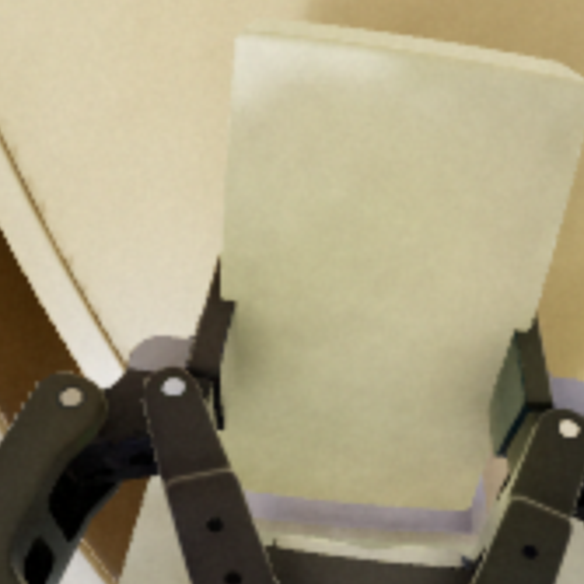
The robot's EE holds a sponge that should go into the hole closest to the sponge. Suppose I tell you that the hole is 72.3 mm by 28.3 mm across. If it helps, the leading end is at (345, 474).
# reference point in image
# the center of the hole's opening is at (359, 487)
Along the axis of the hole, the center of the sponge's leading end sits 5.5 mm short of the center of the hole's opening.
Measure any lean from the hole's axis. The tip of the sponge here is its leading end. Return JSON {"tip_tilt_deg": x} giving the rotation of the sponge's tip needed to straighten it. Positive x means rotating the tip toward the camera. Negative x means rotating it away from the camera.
{"tip_tilt_deg": -6}
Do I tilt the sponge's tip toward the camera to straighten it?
No.
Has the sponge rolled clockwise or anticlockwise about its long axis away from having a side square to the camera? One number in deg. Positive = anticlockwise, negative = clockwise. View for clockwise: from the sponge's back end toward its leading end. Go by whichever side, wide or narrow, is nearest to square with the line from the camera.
6
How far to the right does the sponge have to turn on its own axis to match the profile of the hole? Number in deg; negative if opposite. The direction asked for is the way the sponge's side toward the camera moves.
0
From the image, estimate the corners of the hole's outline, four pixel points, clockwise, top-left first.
(239, 436), (479, 457), (490, 534), (223, 513)
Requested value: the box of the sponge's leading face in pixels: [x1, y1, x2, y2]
[217, 431, 469, 513]
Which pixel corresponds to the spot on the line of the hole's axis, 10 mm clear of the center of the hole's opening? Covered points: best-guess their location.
(363, 465)
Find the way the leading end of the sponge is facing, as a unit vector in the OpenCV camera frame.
[-0.14, 0.90, 0.41]
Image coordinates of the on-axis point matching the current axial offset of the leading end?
(362, 475)
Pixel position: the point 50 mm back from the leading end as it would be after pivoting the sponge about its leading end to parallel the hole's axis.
(366, 338)
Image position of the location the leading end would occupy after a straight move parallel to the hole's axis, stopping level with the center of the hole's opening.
(344, 485)
